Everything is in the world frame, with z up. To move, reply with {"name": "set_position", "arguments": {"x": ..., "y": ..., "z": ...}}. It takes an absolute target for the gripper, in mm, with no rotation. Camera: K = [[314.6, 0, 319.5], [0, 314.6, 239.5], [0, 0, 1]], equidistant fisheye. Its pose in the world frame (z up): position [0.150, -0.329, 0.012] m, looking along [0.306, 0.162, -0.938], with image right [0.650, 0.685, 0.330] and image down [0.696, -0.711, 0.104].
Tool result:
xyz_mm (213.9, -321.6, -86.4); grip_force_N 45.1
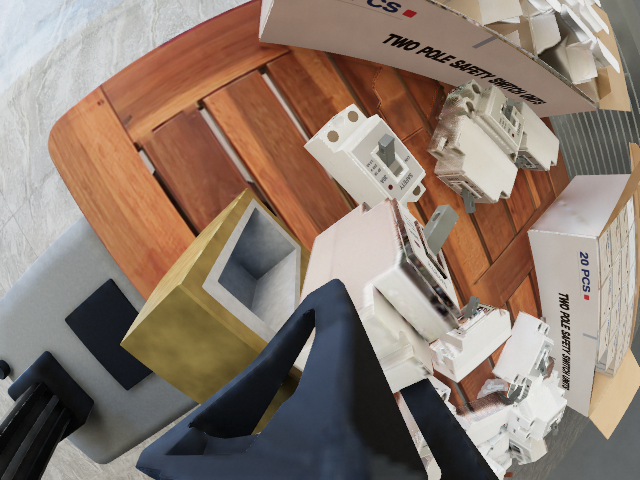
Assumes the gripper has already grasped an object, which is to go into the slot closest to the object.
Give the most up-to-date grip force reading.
45.1 N

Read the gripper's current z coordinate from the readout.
-86.4 mm

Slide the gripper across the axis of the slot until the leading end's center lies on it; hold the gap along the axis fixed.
{"name": "set_position", "arguments": {"x": 184.5, "y": -314.4, "z": -102.0}}
